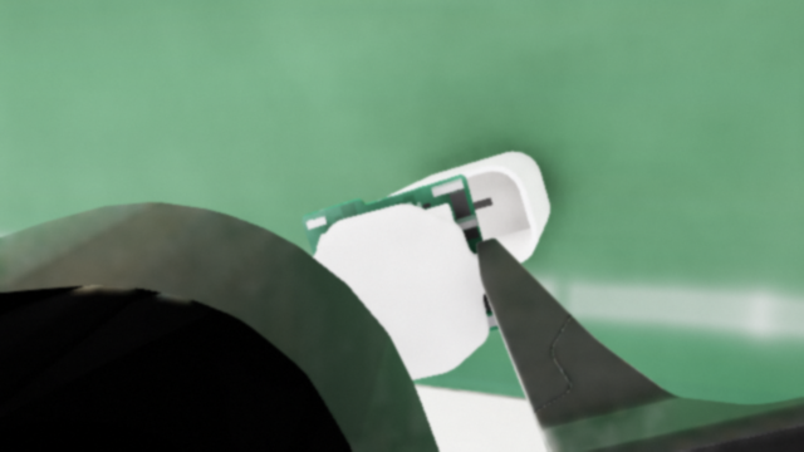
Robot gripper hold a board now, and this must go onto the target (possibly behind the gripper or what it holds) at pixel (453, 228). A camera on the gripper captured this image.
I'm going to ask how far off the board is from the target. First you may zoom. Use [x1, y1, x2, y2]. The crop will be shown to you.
[220, 62, 610, 452]
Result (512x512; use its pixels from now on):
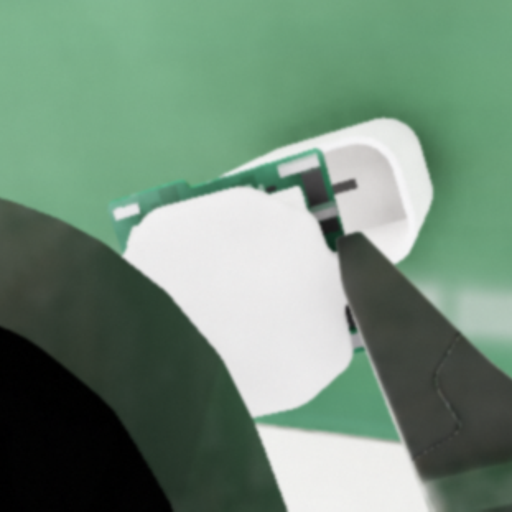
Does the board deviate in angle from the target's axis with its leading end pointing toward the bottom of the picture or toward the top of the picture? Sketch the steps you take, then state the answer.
Leading end at [245, 281]
10 mm back along its center line: [240, 307]
If it were straight, that would be at [226, 299]
The difference has a component of 7.1 px toward the bottom of the picture
At about 6.26 px/mm, that's 7.1 / 6.26 = 1.1 mm
Its tail end leans asin(1.1 / 10) = 6° that way, so its leading end points toward the top of the picture
Final answer: Up
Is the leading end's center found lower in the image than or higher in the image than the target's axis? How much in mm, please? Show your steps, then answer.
Leading end at [245, 281], target at [306, 219]
Gap along the axis ≈ 36.8 mm
Pushed straight on, it lands at [296, 233]
Its miss has a component of 15.0 px toward the bottom of the picture
Scale that way ≈ 4.78 px/mm
Offset = 15.0 / 4.78 = 3.1 mm
Final answer: 3.1 mm lower
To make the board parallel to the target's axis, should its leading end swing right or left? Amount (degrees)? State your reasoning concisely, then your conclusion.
Leading end at [245, 281]
10 mm back along its center line: [240, 307]
If it were straight, that would be at [226, 299]
The difference has a component of 13.9 px right
At about 6.26 px/mm, that's 13.9 / 6.26 = 2.2 mm
Its tail end leans asin(2.2 / 10) = 13° that way, so its leading end points left
Final answer: 13 deg right
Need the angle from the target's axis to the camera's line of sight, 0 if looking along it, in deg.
17
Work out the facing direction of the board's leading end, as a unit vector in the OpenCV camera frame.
[0.07, -0.31, 0.95]
